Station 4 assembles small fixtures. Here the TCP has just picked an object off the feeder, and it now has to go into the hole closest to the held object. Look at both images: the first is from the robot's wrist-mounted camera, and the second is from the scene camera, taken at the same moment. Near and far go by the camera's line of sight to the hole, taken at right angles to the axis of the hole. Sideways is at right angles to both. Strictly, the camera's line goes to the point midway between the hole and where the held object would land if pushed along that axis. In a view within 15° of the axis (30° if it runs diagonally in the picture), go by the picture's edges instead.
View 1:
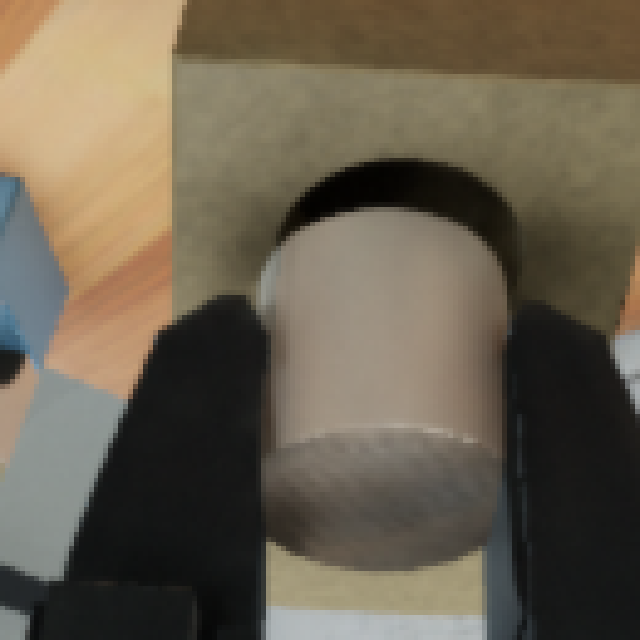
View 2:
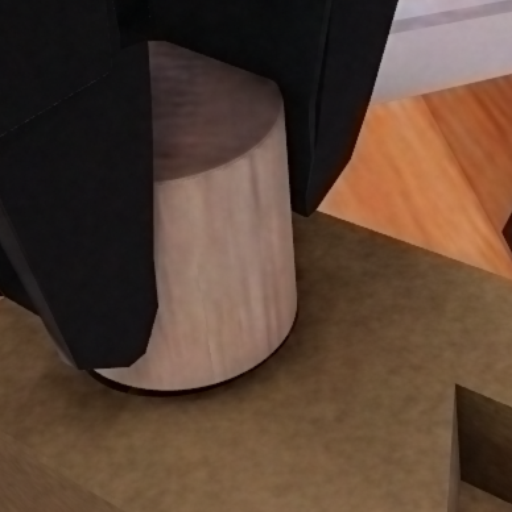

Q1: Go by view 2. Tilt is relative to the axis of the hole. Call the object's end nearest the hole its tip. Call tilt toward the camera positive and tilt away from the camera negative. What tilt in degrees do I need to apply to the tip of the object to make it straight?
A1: +4°
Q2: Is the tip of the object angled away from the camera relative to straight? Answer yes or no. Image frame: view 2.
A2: yes
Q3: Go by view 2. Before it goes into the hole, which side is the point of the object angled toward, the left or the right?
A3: It's angled toward the left.
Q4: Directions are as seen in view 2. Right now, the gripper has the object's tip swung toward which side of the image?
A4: Left
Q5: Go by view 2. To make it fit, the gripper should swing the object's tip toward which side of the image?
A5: Right
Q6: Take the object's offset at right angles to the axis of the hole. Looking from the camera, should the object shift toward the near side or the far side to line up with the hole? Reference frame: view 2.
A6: Far side
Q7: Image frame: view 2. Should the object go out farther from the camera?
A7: Yes
